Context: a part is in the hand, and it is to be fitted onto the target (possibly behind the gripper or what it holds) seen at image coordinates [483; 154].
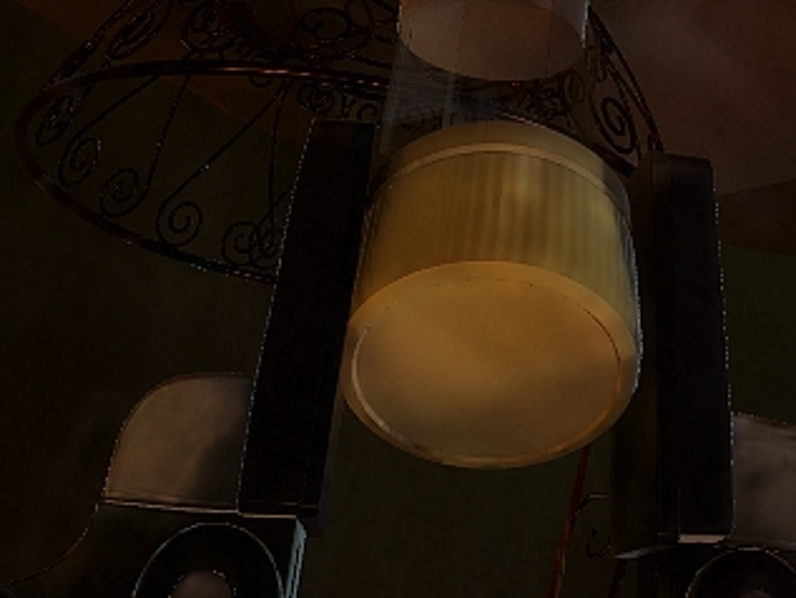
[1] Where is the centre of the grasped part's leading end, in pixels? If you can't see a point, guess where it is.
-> (496, 229)

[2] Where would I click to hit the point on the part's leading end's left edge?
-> (356, 217)

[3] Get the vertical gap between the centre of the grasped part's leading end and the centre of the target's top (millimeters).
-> 9 mm

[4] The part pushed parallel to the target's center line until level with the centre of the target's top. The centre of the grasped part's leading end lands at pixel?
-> (504, 156)

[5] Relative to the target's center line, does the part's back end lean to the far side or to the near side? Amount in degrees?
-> near side, 27.1°

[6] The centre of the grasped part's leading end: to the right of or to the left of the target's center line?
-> right

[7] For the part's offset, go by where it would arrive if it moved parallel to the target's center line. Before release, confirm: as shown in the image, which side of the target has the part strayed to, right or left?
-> Right

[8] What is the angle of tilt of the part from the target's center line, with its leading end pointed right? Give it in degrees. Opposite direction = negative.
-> -1.8

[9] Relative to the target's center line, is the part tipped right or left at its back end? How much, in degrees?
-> right, 1.8°
